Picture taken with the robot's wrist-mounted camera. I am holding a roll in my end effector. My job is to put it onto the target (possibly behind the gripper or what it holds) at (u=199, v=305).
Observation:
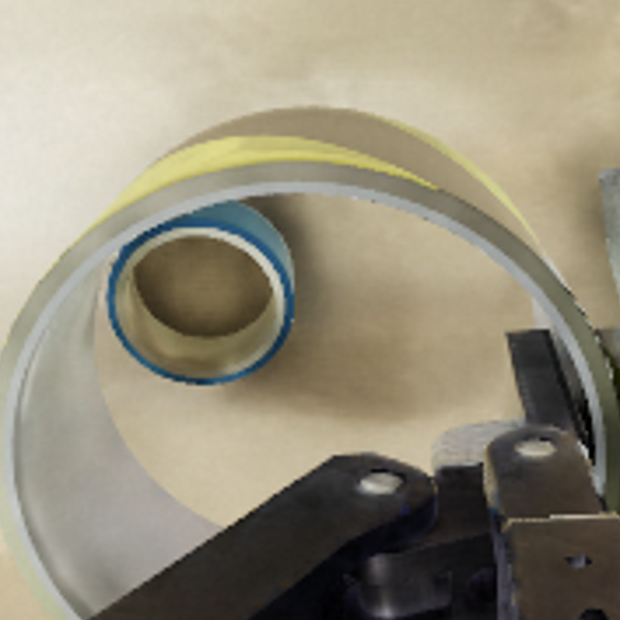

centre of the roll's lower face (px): [313, 352]
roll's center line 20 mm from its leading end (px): [309, 394]
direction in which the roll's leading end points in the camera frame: [0.00, -0.21, 0.98]
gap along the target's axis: 9.9 mm
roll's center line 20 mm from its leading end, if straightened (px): [315, 415]
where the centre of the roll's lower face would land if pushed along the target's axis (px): [313, 324]
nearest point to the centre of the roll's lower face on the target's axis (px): [195, 331]

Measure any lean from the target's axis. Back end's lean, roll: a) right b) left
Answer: b

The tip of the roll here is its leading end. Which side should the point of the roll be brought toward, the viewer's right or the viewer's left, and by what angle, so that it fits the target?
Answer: The viewer's left, 4°

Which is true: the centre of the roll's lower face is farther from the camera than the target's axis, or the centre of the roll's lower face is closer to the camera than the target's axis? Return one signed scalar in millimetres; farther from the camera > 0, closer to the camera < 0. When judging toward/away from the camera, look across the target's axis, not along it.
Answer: 2.4

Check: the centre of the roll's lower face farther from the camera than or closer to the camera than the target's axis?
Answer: farther

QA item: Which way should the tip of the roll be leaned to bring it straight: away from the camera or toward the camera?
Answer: The tip should be leaned 11° toward the camera.

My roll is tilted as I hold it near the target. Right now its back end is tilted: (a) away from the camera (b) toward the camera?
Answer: b
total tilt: 11°
